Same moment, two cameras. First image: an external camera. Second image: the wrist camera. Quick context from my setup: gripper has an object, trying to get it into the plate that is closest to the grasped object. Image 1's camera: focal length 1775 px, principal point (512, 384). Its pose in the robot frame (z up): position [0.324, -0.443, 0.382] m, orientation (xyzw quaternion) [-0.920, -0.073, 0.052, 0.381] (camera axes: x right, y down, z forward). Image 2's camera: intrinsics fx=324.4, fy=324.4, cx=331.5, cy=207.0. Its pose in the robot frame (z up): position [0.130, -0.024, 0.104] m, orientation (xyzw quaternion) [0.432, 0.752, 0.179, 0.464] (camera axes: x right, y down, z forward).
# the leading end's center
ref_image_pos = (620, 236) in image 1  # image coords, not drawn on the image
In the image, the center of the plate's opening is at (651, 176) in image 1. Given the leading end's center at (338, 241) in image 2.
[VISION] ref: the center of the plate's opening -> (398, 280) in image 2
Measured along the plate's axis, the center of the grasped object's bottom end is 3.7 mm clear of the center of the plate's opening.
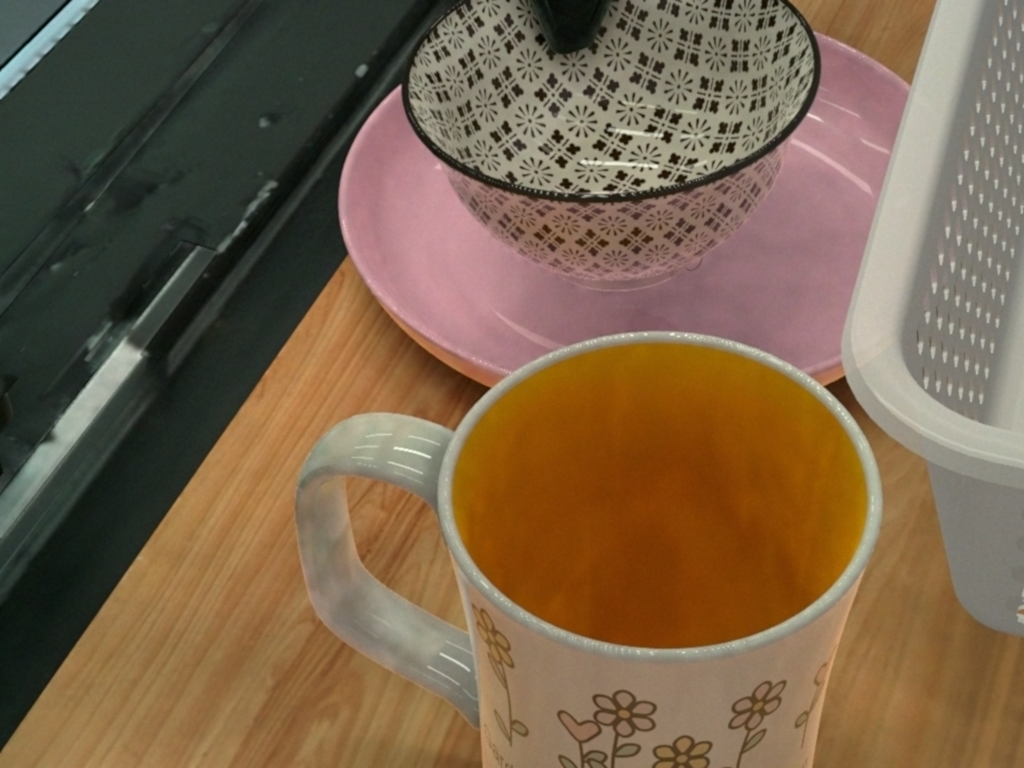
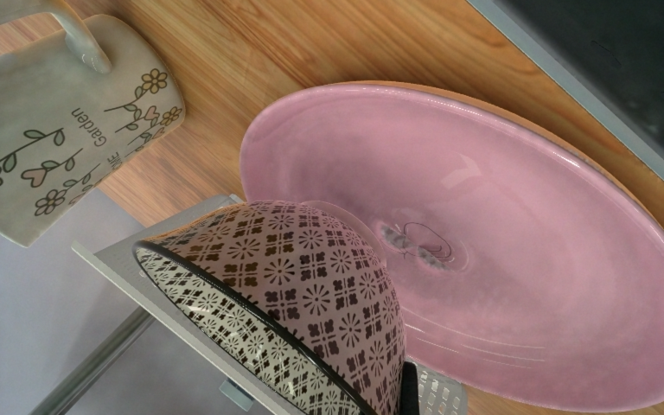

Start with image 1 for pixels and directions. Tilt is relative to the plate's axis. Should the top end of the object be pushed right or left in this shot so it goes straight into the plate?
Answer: Right.

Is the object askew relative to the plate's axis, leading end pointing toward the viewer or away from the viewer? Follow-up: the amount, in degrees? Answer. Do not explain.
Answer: 0°

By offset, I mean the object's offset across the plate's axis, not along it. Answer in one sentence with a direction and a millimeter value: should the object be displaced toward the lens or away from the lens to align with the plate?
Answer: It should be displaced 33.7 mm away from the lens.

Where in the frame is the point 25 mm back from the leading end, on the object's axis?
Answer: (616, 170)

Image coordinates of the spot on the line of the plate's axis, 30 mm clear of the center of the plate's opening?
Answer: (652, 98)

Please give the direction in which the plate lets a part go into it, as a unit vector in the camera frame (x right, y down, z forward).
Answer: [0.04, 0.71, 0.70]

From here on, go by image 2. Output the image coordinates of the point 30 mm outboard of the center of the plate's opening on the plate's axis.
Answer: (368, 334)

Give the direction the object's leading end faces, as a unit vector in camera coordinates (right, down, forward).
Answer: [0.53, -0.64, 0.55]

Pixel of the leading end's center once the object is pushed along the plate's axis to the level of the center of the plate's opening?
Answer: (342, 235)

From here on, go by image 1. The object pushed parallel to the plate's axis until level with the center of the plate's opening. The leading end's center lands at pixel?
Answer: (620, 245)
